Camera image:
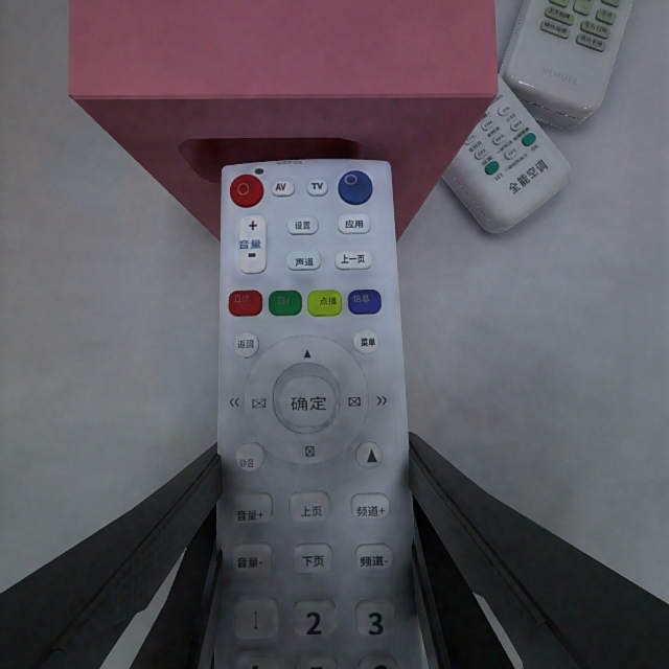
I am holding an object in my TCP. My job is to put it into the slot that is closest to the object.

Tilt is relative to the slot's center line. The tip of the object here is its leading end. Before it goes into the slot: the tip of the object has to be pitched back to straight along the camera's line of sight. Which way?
Toward the lens

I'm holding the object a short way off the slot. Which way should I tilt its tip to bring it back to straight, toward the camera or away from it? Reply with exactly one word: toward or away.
toward

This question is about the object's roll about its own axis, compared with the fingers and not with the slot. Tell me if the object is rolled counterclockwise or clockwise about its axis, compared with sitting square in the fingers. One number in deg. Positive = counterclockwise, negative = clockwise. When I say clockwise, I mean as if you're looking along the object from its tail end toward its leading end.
2

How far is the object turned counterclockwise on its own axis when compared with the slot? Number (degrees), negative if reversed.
1

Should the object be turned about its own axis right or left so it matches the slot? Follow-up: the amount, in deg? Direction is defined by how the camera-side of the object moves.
Right, 1 deg

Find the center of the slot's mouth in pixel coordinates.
[275, 163]

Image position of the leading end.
[307, 173]

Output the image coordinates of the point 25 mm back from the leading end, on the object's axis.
[309, 250]

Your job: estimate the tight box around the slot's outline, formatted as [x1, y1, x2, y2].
[179, 137, 363, 184]

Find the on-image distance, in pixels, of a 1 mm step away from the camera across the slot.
1.8

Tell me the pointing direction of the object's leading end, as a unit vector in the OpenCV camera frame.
[-0.03, -0.99, 0.14]

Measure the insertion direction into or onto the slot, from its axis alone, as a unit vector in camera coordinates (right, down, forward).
[-0.02, -1.00, 0.03]

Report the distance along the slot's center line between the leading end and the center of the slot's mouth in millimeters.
3 mm

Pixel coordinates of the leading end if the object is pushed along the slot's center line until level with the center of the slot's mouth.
[307, 163]
